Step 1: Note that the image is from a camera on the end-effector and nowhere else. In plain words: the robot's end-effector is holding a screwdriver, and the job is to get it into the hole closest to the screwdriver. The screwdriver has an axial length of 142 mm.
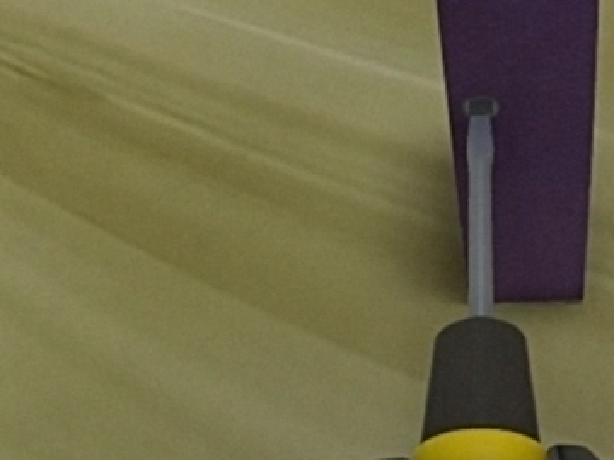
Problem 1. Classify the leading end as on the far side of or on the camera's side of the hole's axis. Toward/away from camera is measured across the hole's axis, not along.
camera's side
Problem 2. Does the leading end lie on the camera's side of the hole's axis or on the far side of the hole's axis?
camera's side
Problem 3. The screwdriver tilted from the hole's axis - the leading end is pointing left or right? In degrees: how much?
left, 0.7°
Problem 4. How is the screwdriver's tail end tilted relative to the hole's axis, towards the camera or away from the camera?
towards
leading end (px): (480, 117)
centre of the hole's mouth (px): (480, 107)
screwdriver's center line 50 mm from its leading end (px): (480, 364)
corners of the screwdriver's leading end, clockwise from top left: (469, 115), (490, 114), (490, 118), (469, 119)
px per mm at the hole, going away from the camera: 4.0
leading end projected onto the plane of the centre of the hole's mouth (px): (480, 92)
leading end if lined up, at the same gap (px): (479, 131)
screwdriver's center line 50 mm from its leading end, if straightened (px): (476, 369)
